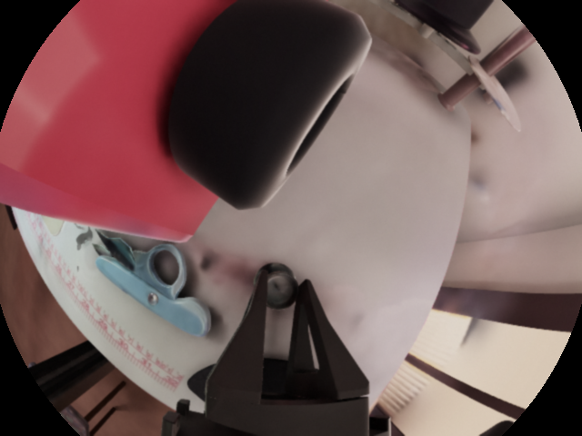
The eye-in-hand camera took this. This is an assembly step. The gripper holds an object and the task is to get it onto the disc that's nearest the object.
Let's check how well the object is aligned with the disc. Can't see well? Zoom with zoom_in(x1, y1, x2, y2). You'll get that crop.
zoom_in(200, 240, 300, 340)
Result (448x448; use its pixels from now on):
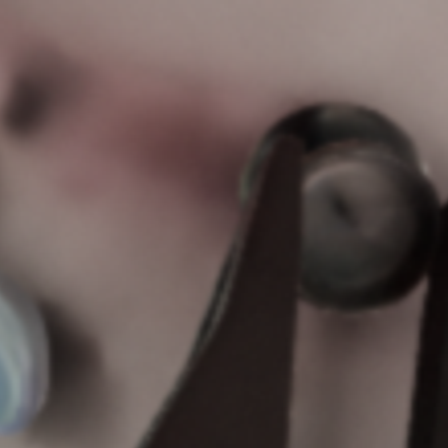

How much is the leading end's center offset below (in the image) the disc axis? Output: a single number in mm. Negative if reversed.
4

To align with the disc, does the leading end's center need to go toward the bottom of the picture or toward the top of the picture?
up

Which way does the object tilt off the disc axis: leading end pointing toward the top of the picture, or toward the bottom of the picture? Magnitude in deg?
Unclear from this view: probably between 22° up and 11° down. I'd look again from closer, or from another side.

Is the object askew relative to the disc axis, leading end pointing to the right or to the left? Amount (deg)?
Can't tell exactly from this view: somewhere between 9° left and 23° right. I'd look again from closer, or from another side.

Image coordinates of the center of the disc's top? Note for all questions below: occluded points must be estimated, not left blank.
(336, 198)

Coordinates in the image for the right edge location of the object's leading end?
(438, 222)

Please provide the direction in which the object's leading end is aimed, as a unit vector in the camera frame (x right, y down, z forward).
[-0.25, 0.09, 0.96]

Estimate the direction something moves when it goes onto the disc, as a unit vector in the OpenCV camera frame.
[-0.16, 0.16, 0.97]

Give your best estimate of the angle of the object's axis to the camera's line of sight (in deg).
18

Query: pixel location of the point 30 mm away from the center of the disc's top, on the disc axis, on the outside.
(357, 234)

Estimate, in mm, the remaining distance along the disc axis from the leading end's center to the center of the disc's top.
Hard to tell when looking along the axis: roughly 0 to 12 mm. A look from the side would settle it.

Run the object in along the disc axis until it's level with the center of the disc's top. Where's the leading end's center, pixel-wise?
(350, 222)

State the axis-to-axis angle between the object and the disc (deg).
7

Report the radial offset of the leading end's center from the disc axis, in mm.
4
